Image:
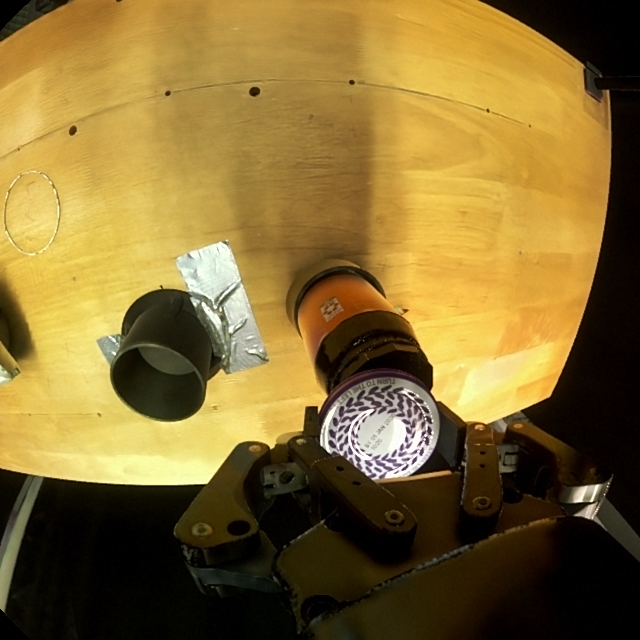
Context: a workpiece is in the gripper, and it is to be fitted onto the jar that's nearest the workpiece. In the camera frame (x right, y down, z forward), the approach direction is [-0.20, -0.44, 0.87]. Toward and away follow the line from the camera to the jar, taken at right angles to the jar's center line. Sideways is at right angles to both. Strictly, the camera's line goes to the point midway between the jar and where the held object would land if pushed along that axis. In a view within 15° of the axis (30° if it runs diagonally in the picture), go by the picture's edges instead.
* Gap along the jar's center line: 15.9 mm
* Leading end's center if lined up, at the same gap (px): (399, 413)
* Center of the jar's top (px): (388, 394)
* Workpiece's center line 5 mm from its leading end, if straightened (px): (381, 435)
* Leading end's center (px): (378, 428)
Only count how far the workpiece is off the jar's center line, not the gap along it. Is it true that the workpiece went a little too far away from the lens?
Yes
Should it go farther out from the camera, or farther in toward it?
Farther in toward the camera, 2.6 mm.
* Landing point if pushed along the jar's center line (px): (369, 408)
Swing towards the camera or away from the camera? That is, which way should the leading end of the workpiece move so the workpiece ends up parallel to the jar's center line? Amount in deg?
25 deg towards
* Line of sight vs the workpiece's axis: 28 deg
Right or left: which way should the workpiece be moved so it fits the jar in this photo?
right
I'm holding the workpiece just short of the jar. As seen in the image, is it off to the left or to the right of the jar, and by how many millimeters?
To the left, 13.3 mm
